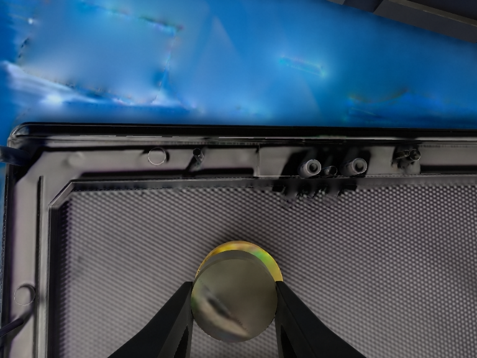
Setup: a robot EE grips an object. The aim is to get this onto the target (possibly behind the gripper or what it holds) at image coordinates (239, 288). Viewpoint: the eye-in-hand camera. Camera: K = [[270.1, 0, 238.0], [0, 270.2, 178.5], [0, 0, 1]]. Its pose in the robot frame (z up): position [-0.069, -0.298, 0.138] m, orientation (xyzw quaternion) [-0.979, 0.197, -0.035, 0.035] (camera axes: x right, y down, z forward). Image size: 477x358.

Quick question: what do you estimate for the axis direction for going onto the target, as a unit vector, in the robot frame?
[0.00, 0.00, -1.00]
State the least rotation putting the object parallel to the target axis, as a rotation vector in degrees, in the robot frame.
[-8, 5, 0]
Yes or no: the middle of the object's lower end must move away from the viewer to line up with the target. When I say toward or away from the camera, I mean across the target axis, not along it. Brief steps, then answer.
Leading end at [233, 287], target at [239, 288]
Gap along the axis ≈ 9.4 mm
Pushed straight on, it lands at [233, 280]
Its miss has a component of 8.8 px toward the viewer
Scale that way ≈ 2.38 px/mm
Offset = 8.8 / 2.38 = 3.7 mm
Answer: yes
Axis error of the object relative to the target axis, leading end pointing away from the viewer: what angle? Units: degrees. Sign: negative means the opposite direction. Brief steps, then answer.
If it were straight, the object would be seen about 17° from end-on
It's seen about 26° from end-on
Its back end leans 26 - 17 = 9° away from the viewer, so its leading end points toward the viewer
Answer: -9
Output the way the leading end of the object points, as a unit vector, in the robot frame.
[0.08, 0.14, -0.99]
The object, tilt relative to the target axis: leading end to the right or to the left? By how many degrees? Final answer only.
3 degrees right
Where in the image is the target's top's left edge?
[193, 296]
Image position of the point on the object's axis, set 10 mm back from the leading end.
[234, 301]
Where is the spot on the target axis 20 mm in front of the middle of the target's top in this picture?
[242, 306]
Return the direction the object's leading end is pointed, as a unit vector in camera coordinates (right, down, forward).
[-0.03, -0.08, 1.00]
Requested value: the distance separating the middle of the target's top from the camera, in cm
12.6 cm
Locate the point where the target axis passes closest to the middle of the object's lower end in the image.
[240, 296]
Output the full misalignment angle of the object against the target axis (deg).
9
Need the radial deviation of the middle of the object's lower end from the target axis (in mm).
4.2
